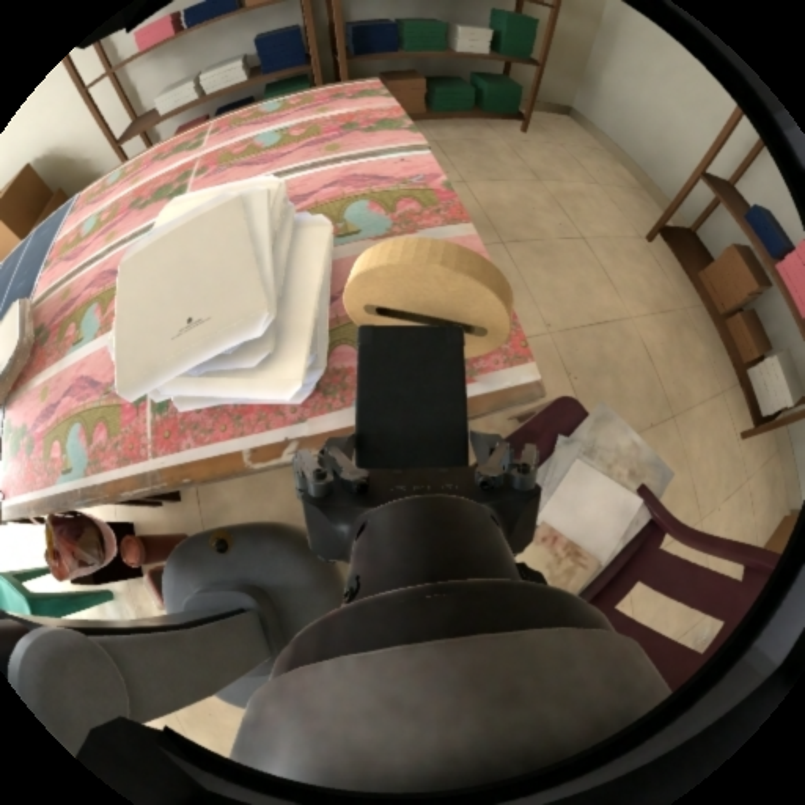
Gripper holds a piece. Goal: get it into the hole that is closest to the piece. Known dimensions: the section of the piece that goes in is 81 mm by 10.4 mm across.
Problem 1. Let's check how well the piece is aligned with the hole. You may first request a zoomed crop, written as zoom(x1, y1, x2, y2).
zoom(230, 190, 550, 510)
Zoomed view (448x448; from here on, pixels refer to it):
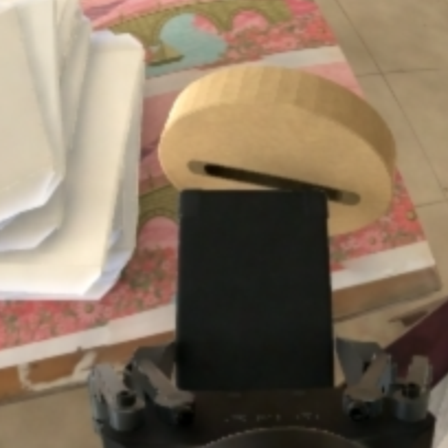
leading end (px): (253, 189)
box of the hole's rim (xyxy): [203, 162, 345, 202]
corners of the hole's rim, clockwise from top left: (203, 162), (345, 191), (341, 202), (204, 174)
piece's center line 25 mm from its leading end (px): (253, 232)
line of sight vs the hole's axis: 59°
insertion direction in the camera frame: [0.22, -0.93, 0.28]
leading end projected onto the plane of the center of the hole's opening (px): (258, 166)
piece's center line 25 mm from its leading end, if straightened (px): (243, 230)
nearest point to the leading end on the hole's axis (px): (268, 204)

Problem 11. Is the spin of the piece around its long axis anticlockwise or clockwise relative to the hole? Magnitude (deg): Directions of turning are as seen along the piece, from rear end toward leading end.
1° clockwise

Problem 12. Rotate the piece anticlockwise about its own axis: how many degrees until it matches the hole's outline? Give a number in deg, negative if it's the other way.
1

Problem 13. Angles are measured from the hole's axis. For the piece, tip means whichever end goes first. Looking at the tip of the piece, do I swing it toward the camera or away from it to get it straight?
Away

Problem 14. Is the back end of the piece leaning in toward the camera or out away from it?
away

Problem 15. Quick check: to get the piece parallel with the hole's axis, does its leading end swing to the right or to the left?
right

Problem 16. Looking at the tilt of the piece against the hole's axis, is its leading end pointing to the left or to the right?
left

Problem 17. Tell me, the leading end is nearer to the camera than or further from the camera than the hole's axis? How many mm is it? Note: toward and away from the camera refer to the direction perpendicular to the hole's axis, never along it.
Can't tell exactly from this view: somewhere between 18.0 mm nearer and 7.0 mm nearer. A closer look or another angle would help.
